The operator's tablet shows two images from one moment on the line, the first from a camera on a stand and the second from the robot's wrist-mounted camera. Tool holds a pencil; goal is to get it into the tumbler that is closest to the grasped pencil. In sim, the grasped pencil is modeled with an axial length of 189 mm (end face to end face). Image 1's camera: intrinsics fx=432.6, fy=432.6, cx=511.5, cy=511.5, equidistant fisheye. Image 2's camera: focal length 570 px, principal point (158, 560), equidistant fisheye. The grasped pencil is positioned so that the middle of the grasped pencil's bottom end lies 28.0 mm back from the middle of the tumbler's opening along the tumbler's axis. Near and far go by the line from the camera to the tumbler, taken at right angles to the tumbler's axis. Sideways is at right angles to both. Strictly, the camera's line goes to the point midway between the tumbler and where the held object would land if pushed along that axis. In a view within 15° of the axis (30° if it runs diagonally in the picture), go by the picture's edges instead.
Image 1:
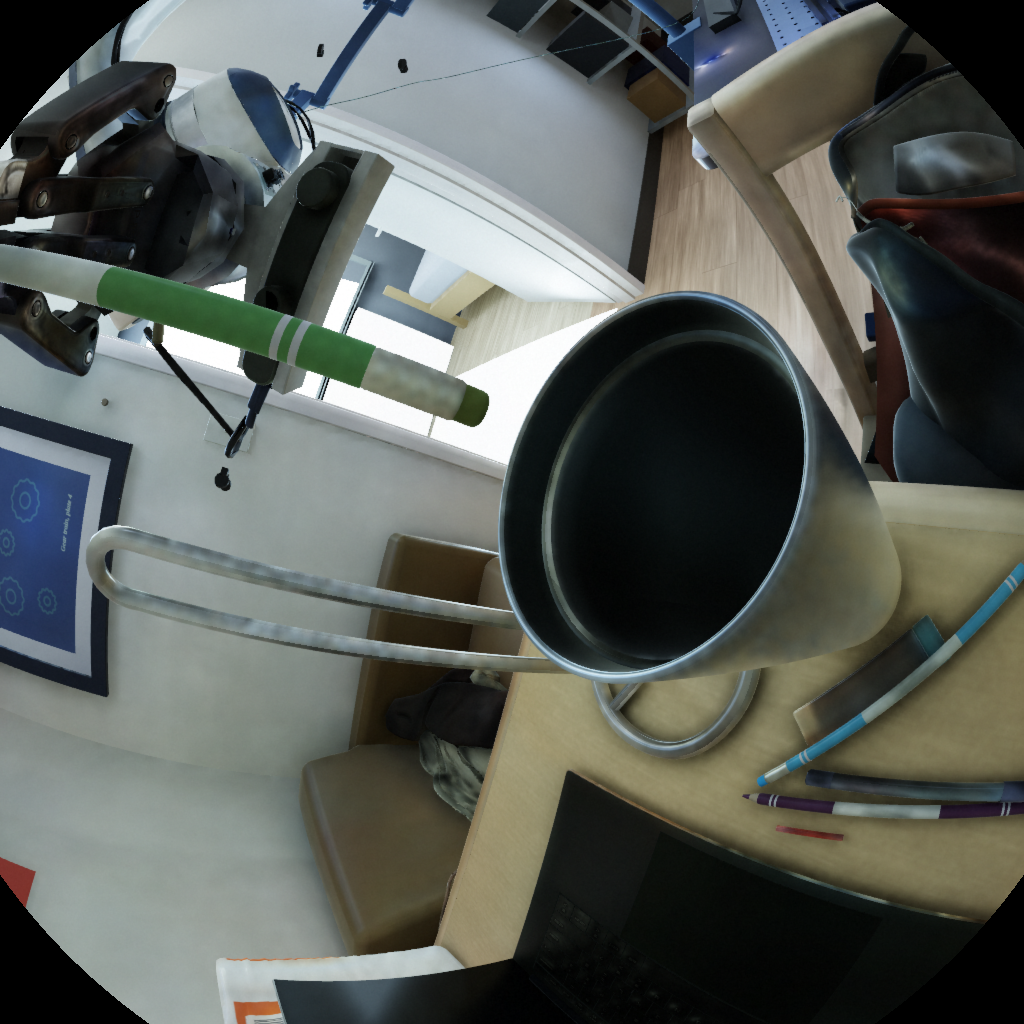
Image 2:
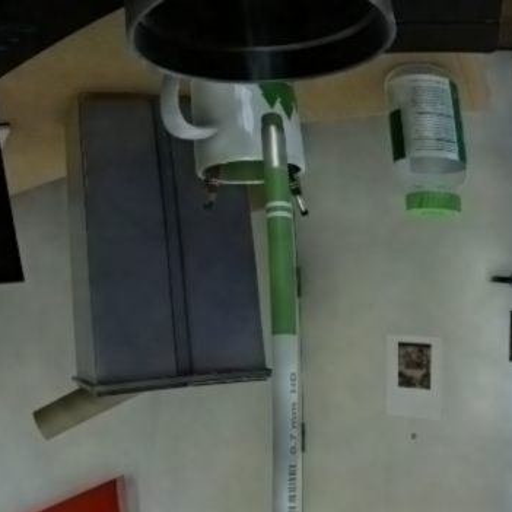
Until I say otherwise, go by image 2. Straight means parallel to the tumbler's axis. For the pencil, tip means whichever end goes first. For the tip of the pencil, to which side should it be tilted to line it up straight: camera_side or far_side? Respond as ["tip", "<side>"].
["tip", "camera_side"]
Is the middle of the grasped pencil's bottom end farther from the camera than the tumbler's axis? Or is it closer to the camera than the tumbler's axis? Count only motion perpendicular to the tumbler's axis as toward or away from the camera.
Closer
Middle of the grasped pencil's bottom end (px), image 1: (483, 411)
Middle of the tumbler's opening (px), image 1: (611, 467)
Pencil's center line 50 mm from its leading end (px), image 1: (192, 309)
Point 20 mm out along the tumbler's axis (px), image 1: (528, 431)
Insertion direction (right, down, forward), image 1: [0.82, 0.24, 0.53]
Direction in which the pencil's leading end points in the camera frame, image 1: [0.87, 0.29, 0.39]
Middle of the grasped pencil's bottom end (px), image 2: (271, 115)
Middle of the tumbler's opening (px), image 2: (262, 38)
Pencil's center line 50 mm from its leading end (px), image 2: (281, 272)
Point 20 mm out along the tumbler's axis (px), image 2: (268, 93)
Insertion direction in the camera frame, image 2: [-0.07, -0.91, -0.41]
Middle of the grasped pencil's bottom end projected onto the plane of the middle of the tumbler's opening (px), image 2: (262, 36)
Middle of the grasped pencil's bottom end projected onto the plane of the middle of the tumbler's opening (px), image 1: (607, 464)
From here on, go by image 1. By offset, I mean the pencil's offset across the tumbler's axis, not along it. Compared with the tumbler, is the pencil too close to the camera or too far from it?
Too far
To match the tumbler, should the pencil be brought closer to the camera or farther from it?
Closer
